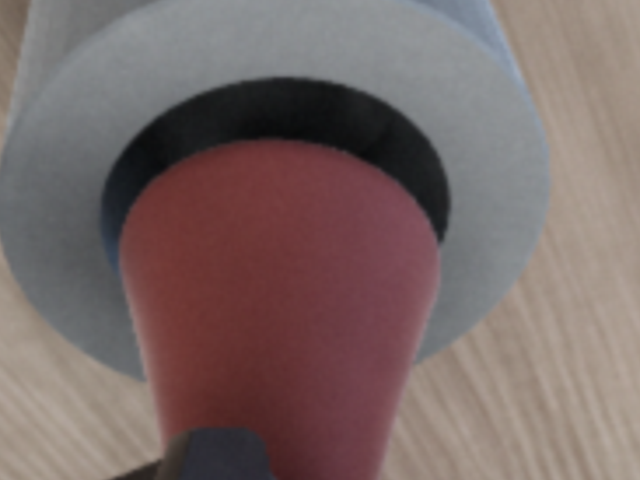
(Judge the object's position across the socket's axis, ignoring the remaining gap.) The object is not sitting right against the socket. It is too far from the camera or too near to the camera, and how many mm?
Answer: Too far from the camera, by 2.4 mm.
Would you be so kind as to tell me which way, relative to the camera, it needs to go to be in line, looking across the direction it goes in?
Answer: Toward the camera
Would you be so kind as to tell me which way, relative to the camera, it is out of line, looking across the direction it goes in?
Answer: Away from the camera
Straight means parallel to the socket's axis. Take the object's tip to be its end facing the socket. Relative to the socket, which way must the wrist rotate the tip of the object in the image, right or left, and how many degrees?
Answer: Left, 8 degrees
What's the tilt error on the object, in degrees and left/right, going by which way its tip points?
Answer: 8° right
